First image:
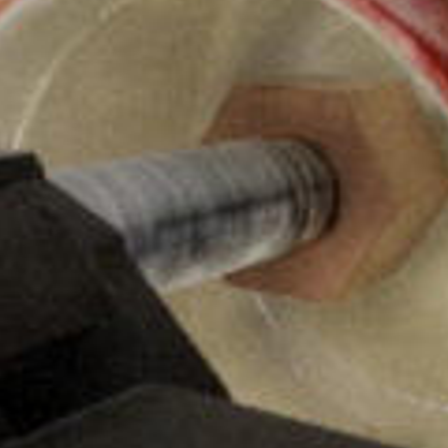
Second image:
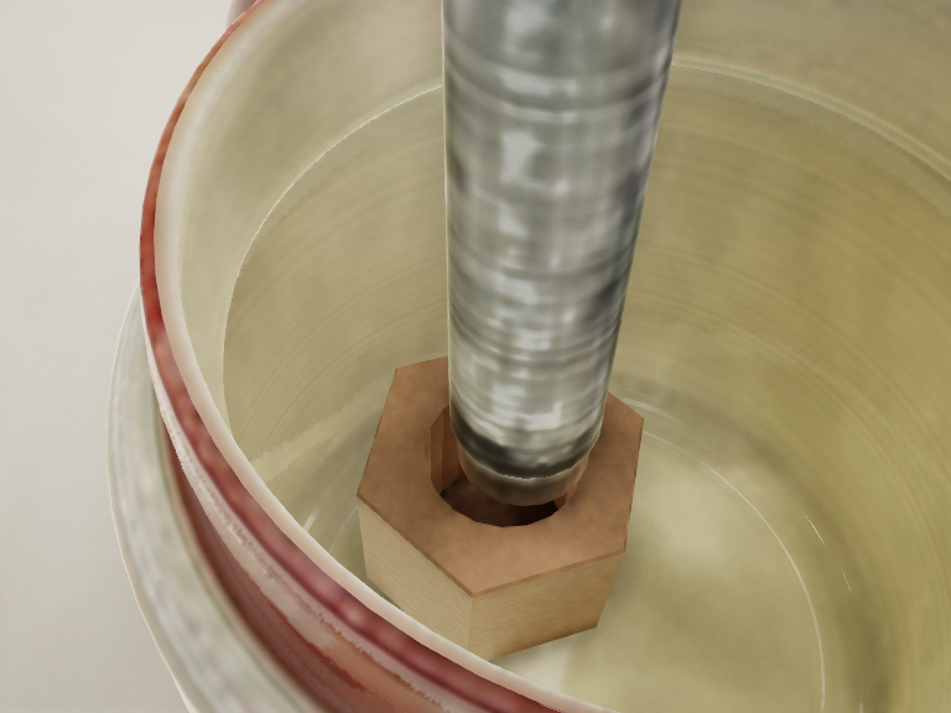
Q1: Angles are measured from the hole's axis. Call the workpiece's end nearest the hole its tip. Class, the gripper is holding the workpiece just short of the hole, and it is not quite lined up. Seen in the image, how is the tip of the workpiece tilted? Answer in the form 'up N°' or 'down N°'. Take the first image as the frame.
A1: down 2°
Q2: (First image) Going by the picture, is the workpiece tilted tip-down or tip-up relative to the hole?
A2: tip-down
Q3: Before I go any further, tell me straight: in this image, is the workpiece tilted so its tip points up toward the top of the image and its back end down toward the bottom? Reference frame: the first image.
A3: No
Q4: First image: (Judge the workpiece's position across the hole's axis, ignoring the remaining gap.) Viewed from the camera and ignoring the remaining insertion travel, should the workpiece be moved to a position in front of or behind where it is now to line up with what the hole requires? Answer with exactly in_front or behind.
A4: behind
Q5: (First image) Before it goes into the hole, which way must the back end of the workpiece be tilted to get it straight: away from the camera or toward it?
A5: The back end must be tilted 2° toward the camera.
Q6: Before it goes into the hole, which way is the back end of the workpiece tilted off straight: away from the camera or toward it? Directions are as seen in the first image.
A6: The back end is tilted 2° away from the camera.
